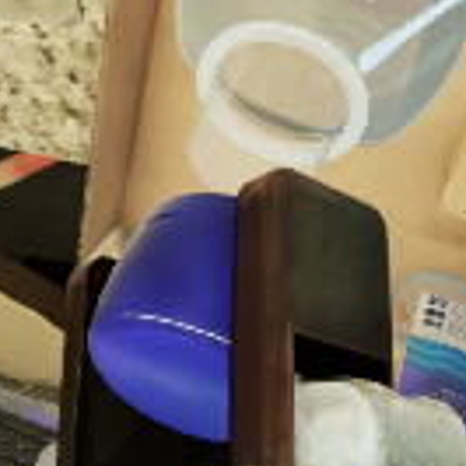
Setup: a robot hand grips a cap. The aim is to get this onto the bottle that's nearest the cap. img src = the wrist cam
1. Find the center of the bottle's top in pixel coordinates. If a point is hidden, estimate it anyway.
x=250, y=163
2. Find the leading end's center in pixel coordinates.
x=239, y=264
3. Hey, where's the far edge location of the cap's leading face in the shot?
x=215, y=315
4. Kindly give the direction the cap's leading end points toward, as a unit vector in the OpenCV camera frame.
[0.32, -0.70, 0.64]
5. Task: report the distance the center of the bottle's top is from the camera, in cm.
14.7 cm
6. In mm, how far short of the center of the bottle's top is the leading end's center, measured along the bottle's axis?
26.0 mm
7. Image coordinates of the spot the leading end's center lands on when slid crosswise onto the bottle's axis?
x=198, y=276
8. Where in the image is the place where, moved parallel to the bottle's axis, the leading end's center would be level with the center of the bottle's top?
x=289, y=148
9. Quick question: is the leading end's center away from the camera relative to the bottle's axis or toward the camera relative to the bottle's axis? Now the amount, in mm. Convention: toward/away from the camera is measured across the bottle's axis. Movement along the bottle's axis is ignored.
7.0 mm toward
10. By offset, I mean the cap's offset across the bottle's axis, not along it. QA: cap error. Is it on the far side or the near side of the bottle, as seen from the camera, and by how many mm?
Near side, 7.0 mm
